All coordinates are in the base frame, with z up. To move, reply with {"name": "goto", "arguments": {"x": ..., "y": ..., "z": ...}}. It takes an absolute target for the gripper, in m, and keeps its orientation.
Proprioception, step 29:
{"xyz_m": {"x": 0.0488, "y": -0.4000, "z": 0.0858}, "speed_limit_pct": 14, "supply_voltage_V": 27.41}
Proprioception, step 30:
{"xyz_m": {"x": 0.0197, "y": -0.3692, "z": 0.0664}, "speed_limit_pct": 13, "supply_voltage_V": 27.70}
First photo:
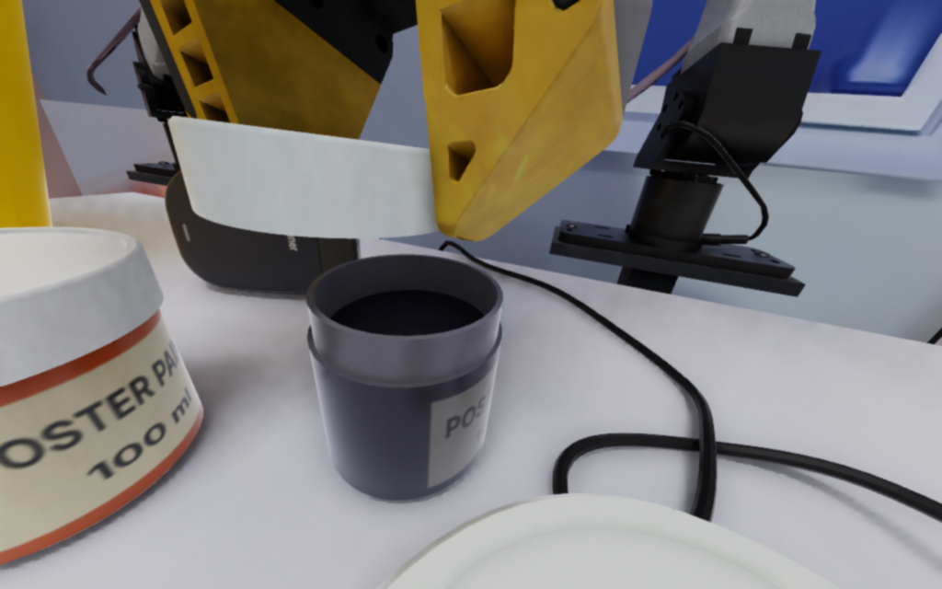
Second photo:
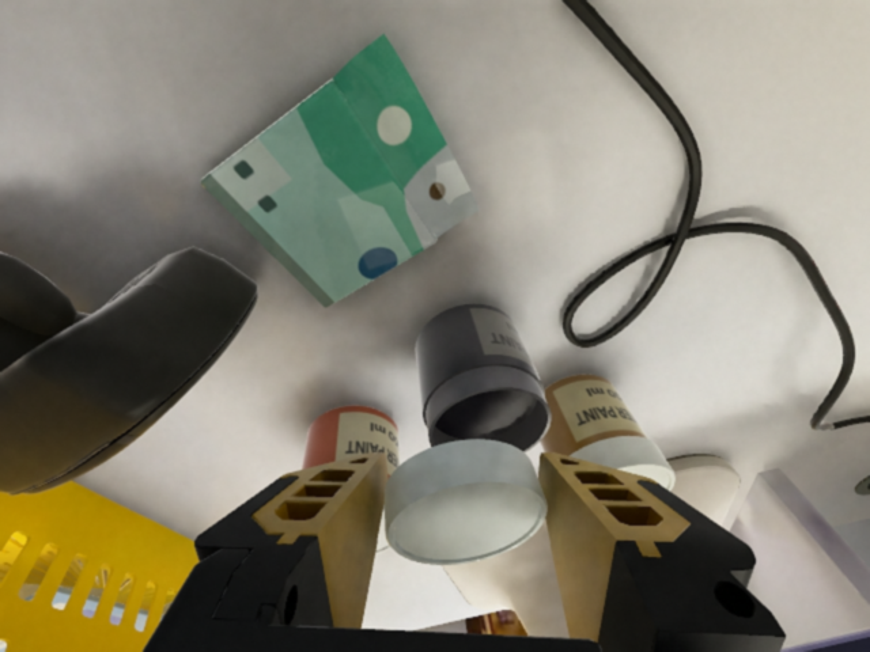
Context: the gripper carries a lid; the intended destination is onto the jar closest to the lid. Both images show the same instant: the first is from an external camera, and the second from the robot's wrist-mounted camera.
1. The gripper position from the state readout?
{"x": 0.0197, "y": -0.3692, "z": 0.0664}

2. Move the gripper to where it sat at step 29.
{"name": "goto", "arguments": {"x": 0.0488, "y": -0.4000, "z": 0.0858}}

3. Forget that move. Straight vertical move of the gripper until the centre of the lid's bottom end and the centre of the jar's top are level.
{"name": "goto", "arguments": {"x": 0.0197, "y": -0.3692, "z": 0.0487}}
